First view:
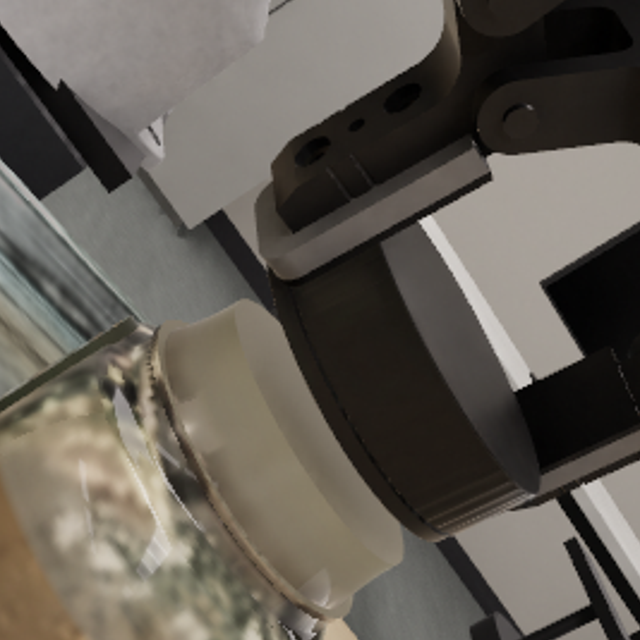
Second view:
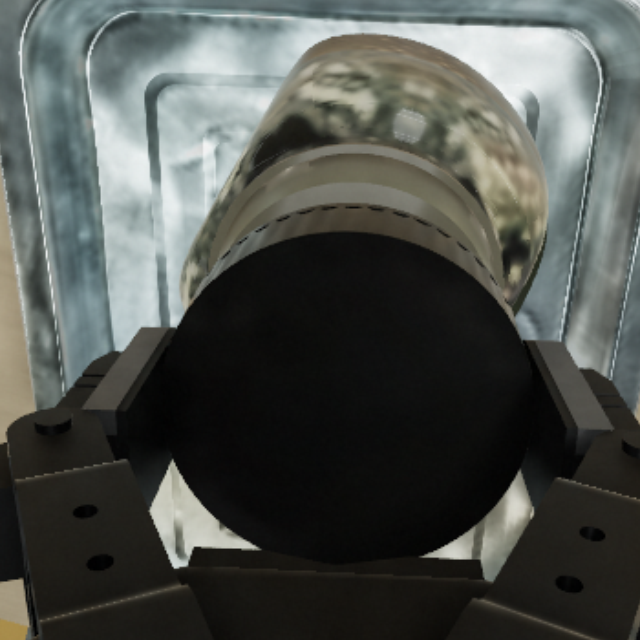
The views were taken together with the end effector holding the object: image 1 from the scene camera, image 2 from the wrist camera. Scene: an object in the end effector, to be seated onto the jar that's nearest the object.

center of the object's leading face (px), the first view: (361, 382)
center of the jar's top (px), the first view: (322, 428)
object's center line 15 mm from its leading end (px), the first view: (434, 344)
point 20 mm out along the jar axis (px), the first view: (418, 371)
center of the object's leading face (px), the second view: (349, 366)
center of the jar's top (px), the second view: (351, 317)
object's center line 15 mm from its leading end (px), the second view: (347, 402)
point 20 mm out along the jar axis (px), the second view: (348, 368)
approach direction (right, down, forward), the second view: [0.06, -0.43, 0.90]
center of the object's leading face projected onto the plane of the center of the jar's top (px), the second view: (350, 342)
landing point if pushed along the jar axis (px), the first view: (317, 409)
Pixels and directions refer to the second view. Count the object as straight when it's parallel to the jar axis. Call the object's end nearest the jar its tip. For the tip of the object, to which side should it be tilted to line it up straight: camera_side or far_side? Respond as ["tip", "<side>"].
["tip", "camera_side"]
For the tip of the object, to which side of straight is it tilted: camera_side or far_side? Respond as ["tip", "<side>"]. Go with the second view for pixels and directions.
["tip", "far_side"]
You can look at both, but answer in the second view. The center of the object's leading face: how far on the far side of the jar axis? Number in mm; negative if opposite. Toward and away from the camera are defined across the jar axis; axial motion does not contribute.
5.6
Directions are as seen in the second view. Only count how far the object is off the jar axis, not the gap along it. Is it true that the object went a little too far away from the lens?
Yes
